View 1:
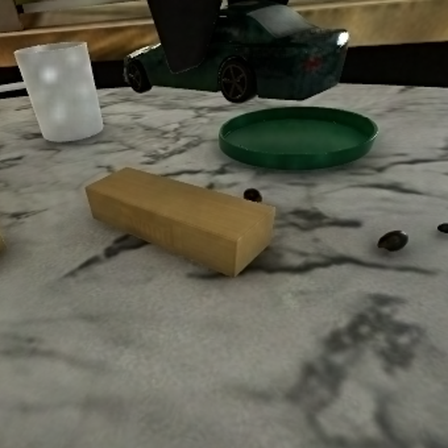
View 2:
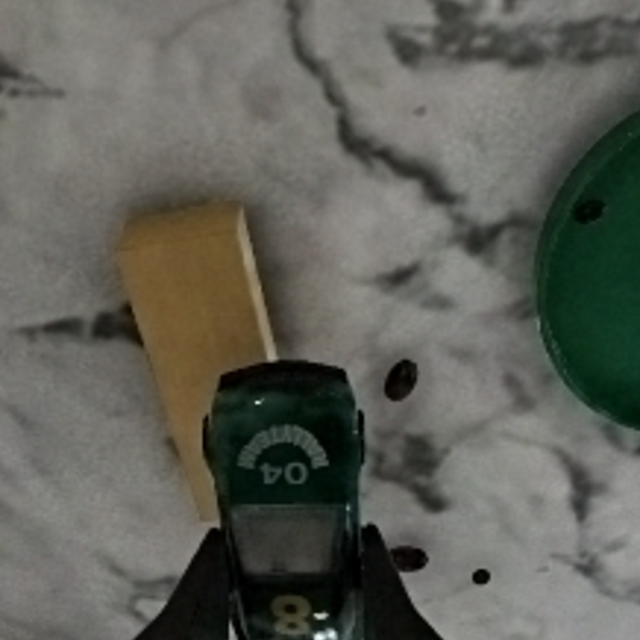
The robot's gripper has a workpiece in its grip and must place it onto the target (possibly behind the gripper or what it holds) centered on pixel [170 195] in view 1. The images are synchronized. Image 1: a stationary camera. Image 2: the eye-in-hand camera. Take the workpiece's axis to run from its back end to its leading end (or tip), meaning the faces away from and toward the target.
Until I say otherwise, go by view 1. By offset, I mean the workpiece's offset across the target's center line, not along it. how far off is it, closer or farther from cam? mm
farther, 8.8 mm
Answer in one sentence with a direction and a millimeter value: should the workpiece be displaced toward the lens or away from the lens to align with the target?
It should be displaced 8.8 mm toward the lens.
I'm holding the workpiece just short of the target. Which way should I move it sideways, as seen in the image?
Left.
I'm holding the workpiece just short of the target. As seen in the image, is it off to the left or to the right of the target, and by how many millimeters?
To the right, 13.8 mm
